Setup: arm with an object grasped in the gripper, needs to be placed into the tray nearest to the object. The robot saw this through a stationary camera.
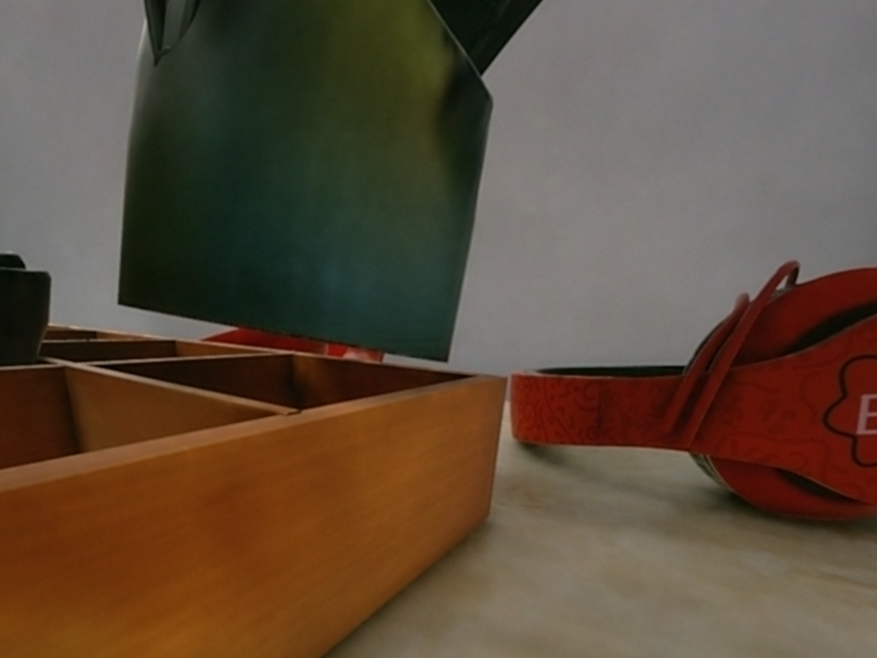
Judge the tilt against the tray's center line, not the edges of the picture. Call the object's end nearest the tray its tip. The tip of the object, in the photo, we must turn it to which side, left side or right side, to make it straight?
right
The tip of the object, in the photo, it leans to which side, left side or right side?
left
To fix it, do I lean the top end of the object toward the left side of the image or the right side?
Left side
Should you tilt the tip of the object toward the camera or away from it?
away
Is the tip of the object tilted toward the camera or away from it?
toward
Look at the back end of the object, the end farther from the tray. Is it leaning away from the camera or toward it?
Away
